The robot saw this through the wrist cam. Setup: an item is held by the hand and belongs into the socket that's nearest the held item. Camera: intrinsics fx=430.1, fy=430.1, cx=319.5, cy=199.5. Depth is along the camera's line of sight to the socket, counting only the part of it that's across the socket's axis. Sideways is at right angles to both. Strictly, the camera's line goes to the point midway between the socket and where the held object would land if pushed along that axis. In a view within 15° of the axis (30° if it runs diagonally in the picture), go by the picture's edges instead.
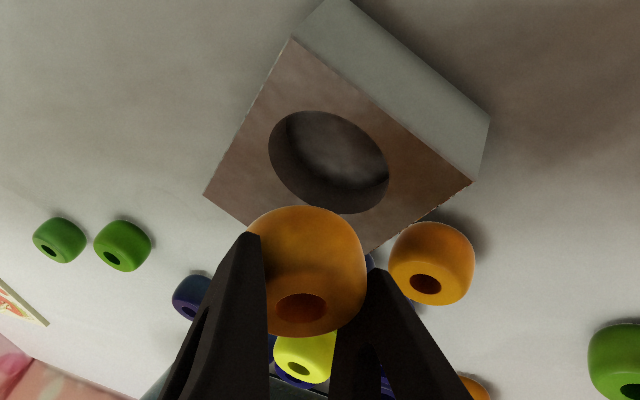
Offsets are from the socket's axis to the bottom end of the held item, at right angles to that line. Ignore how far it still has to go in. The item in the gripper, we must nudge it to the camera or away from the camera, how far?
To the camera, 3.7 mm.
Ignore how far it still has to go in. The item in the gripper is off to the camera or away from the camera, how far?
Away from the camera, 3.7 mm.
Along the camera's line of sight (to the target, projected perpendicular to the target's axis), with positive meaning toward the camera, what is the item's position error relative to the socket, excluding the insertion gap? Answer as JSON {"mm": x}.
{"mm": -3.7}
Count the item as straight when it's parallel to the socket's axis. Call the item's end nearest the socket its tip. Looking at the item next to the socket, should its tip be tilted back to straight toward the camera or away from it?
Its tip should be tilted back toward the camera.
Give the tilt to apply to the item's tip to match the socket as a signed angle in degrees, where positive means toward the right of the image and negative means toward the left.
+23°
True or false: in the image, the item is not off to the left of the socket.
True
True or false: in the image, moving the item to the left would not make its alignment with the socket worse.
True
